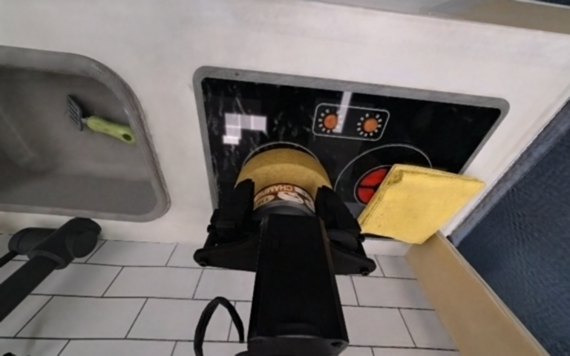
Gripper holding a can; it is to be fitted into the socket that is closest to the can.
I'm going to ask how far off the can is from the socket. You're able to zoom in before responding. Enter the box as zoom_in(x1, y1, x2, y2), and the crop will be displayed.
zoom_in(210, 130, 350, 270)
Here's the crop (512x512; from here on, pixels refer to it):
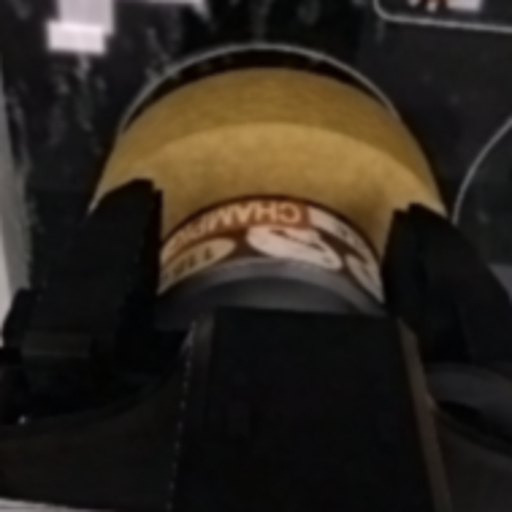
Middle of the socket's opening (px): (267, 290)
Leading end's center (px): (264, 302)
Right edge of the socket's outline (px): (384, 290)
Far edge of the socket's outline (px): (266, 370)
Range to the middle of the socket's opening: 19.3 cm
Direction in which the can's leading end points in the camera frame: [-0.02, -0.44, 0.90]
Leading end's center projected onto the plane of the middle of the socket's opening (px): (265, 288)

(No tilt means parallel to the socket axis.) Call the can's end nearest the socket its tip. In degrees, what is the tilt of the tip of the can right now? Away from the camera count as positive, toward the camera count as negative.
+7°
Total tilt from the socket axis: 7°
